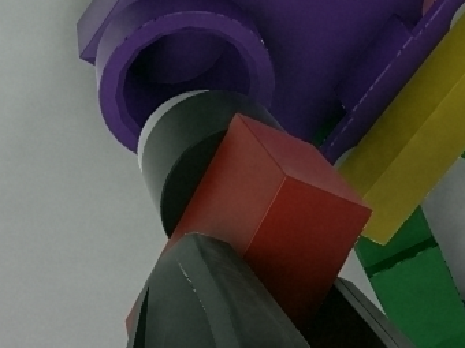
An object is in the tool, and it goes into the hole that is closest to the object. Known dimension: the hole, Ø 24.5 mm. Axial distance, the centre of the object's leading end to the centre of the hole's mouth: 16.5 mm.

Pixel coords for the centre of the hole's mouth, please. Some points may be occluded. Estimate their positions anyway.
(188, 91)
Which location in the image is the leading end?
(194, 143)
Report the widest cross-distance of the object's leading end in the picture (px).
117 px
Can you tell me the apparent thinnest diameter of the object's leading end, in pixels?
103 px
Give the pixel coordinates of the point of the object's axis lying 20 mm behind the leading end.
(224, 191)
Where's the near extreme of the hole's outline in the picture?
(172, 31)
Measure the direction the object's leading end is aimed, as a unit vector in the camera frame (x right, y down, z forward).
[-0.29, -0.25, 0.92]
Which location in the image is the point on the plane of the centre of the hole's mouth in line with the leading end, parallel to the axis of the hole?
(181, 96)
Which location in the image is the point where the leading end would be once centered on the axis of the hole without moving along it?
(202, 138)
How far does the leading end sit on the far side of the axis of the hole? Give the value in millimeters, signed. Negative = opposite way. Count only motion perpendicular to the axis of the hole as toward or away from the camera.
0.5
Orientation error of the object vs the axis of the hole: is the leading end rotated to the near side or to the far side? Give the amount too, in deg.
far side, 9.1°
